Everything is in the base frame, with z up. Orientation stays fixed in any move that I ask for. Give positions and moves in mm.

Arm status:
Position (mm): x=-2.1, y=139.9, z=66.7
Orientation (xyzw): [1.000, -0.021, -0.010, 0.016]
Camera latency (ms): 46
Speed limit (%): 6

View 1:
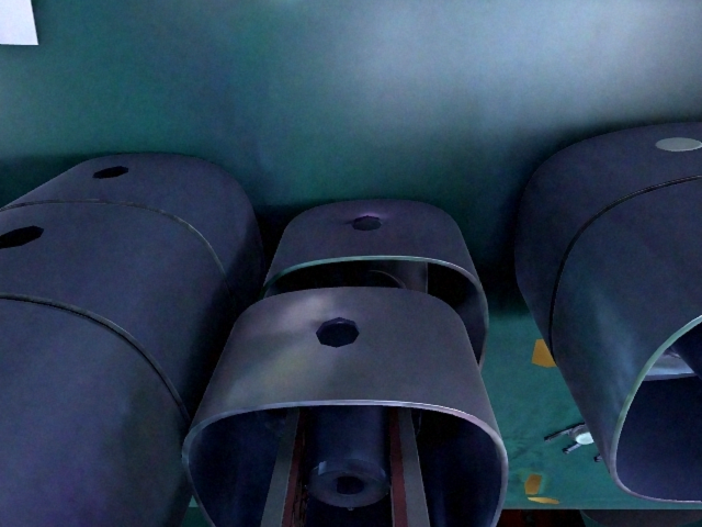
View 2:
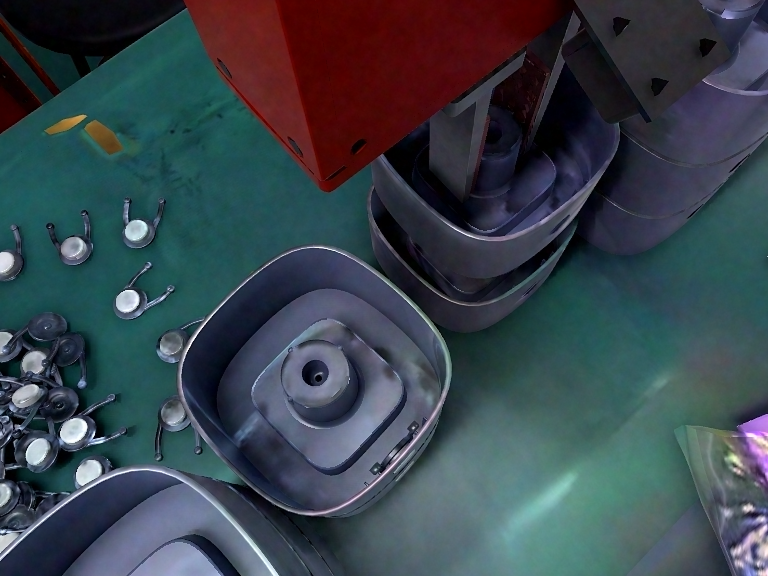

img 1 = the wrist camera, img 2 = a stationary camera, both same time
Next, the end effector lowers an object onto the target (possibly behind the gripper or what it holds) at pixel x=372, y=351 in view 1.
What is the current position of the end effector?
x=-2.1, y=139.9, z=66.7
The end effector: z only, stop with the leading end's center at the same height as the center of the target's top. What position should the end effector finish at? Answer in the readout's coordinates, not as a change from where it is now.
x=-2.1, y=139.9, z=58.2
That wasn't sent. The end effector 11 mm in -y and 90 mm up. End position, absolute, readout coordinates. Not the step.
x=-2.1, y=128.9, z=156.7
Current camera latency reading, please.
46 ms
